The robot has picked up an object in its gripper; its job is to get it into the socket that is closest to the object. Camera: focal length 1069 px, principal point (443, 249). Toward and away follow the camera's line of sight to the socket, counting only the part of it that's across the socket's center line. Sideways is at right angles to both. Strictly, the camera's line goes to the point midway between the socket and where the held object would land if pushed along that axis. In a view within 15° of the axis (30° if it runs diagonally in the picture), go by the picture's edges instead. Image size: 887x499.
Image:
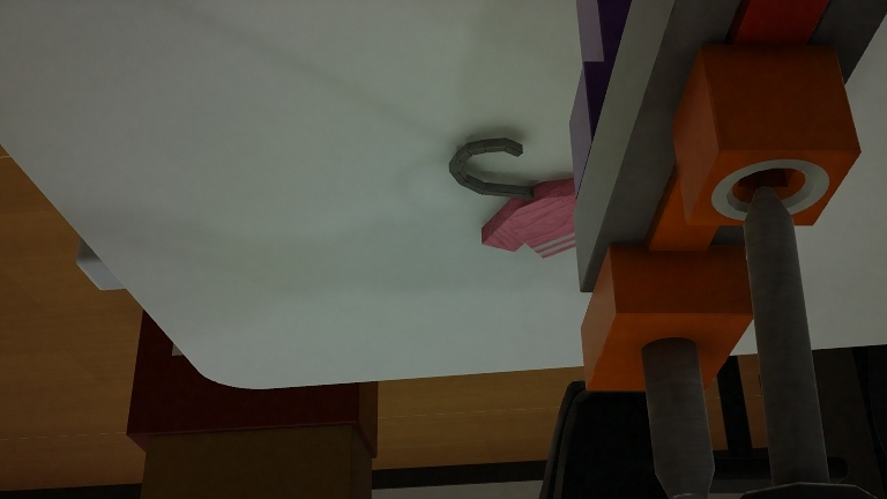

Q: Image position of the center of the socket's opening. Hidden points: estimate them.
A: (769, 191)
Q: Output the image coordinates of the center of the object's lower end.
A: (763, 189)
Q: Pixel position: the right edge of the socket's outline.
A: (810, 183)
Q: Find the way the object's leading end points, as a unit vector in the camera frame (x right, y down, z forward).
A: [0.04, -0.87, 0.49]
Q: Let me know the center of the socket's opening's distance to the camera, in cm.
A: 14.7 cm
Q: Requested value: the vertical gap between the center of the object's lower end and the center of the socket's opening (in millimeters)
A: 2.7 mm
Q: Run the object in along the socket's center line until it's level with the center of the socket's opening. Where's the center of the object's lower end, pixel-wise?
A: (760, 171)
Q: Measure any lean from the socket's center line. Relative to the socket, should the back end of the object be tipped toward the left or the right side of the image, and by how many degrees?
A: Toward the right side, 3 degrees
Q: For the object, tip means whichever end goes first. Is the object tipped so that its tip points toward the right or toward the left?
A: Its tip points toward the right.
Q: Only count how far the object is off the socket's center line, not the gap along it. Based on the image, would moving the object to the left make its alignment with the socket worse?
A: Yes
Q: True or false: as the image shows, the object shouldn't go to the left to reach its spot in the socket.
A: True
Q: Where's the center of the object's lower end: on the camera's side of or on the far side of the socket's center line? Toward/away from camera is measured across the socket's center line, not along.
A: camera's side
